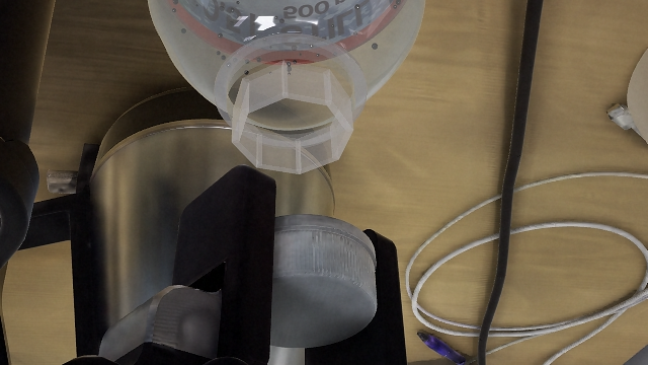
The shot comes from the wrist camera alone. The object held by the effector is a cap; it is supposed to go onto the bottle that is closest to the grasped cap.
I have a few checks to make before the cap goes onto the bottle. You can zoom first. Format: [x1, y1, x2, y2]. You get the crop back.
[110, 45, 430, 365]
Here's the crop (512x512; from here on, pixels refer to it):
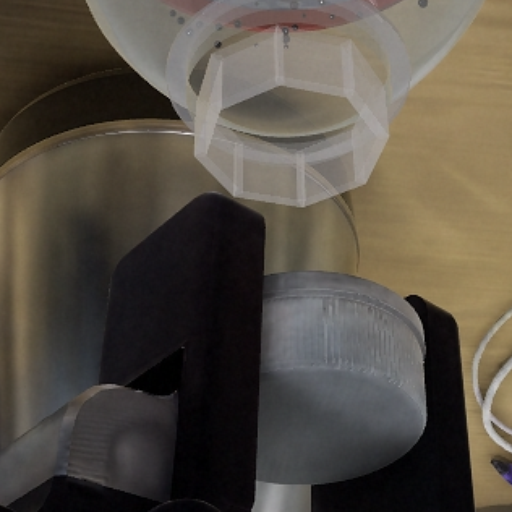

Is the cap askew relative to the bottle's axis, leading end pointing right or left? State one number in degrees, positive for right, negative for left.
0

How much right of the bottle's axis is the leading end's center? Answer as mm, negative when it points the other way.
0.5

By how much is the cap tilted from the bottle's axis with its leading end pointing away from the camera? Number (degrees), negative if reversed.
1

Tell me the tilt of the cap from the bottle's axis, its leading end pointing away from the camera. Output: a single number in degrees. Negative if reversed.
1

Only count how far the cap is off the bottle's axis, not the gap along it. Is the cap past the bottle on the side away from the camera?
Yes

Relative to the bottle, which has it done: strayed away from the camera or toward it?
away

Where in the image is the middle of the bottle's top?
(291, 146)

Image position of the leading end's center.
(303, 342)

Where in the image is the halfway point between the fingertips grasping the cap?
(291, 283)

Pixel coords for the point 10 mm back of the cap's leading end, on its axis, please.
(305, 415)

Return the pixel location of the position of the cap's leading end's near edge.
(300, 269)

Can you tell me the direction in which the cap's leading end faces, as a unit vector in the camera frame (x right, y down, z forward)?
[-0.05, -0.77, 0.63]

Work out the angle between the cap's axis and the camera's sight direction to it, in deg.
57

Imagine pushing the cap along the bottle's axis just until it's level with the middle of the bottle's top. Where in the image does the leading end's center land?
(298, 218)

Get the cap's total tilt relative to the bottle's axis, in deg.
1
